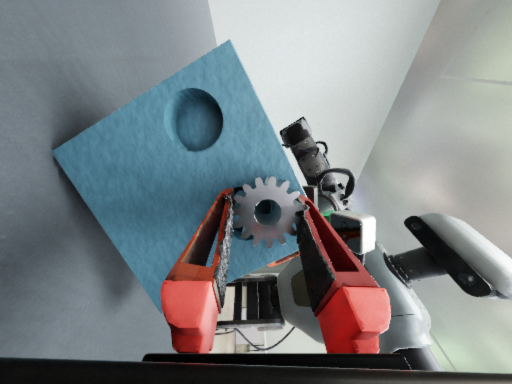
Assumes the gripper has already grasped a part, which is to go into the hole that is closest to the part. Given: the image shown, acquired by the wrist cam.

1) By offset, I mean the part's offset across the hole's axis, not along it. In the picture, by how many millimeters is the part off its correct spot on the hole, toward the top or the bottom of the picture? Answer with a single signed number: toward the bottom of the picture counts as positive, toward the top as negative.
-9 mm

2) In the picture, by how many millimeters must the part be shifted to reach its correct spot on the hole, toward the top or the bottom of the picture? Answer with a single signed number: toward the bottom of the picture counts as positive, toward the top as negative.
+9 mm

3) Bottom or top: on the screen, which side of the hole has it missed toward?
top

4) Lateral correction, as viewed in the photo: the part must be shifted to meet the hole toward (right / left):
Left

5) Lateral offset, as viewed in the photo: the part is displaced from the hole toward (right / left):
Right
